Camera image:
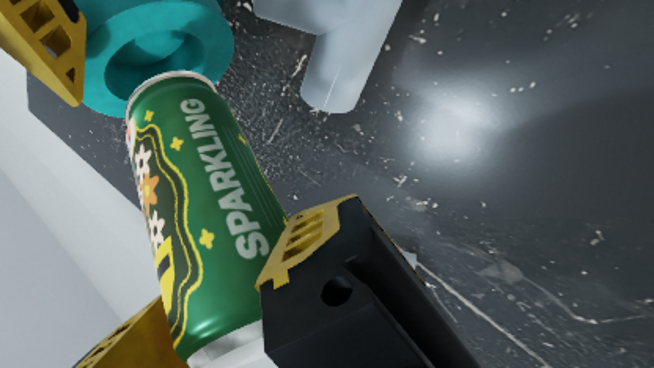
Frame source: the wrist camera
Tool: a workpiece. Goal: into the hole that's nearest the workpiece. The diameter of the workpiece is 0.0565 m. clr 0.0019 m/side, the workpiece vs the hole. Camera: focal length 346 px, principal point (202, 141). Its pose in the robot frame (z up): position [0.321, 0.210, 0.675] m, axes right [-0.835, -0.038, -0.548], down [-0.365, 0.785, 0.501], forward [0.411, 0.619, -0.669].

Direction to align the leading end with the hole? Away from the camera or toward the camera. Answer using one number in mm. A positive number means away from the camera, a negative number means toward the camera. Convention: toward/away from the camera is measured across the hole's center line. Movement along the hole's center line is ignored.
-5.0
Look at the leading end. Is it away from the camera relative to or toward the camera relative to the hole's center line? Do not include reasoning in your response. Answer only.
Away
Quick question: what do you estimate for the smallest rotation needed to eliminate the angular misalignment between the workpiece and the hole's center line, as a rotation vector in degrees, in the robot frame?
[-9, -3, -10]
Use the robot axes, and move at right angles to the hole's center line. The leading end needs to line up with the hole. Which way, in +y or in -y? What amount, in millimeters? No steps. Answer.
-y, 4.2 mm
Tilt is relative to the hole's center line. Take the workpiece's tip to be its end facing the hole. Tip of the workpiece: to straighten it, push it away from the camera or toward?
Toward
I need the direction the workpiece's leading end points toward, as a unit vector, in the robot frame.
[0.77, -0.17, -0.61]
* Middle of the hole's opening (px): (157, 70)
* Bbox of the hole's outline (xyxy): [104, 30, 207, 103]
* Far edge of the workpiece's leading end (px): (183, 138)
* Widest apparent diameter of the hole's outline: 106 px
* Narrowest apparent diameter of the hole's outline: 68 px
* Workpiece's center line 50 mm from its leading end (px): (199, 180)
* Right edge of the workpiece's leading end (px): (216, 93)
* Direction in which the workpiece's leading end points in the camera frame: [-0.30, -0.72, 0.62]
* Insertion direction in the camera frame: [-0.33, -0.84, 0.42]
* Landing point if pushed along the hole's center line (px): (160, 75)
